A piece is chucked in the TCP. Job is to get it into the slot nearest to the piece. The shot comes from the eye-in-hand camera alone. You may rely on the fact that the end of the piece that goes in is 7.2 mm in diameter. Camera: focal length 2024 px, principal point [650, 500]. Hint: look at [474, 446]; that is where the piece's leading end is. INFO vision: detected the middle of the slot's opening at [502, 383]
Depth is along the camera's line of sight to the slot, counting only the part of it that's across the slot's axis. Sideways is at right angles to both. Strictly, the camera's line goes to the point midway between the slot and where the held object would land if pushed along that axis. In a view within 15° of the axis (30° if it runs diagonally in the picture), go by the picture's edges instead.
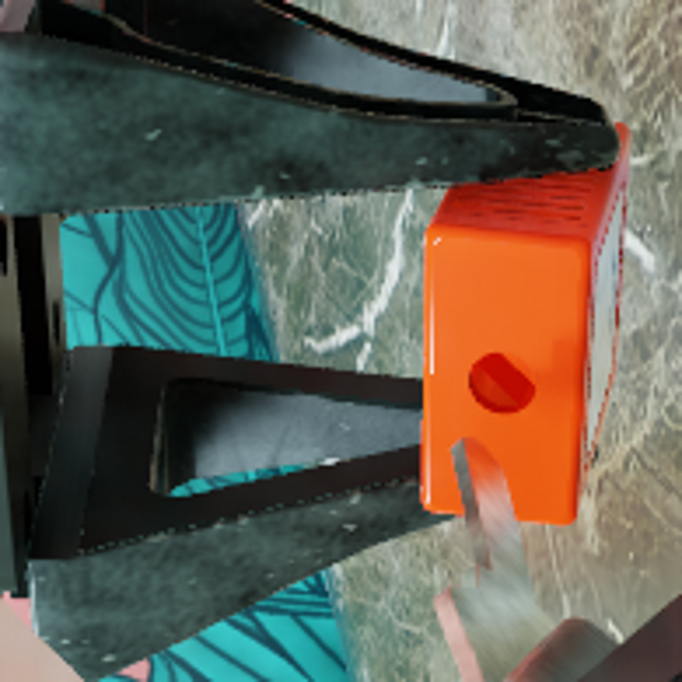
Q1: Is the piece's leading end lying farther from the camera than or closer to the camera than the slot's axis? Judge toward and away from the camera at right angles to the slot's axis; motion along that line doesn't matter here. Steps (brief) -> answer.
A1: Leading end at [474, 446], slot at [502, 383]
Gap along the axis ≈ 11.5 mm
Pushed straight in, it lands at [490, 404]
Its miss has a component of 24.4 px farther from the camera
Scale that way ≈ 7.28 px/mm
Offset = 24.4 / 7.28 = 3.4 mm
So: Farther
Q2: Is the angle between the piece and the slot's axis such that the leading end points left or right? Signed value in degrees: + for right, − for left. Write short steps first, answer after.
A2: Leading end at [474, 446]
30 mm back along its center line: [509, 601]
If it were straight, that would be at [424, 574]
The difference has a component of 88.9 px right
At about 9.52 px/mm, that's 88.9 / 9.52 = 9.3 mm
Its rear end leans asin(9.3 / 30) = 18° that way, so its leading end points left
So: -18
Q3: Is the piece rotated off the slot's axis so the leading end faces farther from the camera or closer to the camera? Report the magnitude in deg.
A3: 1° closer
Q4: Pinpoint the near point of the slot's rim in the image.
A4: [513, 354]
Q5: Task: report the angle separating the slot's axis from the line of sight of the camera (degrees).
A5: 27
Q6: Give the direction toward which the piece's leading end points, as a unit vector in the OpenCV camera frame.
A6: [-0.19, -0.57, 0.80]
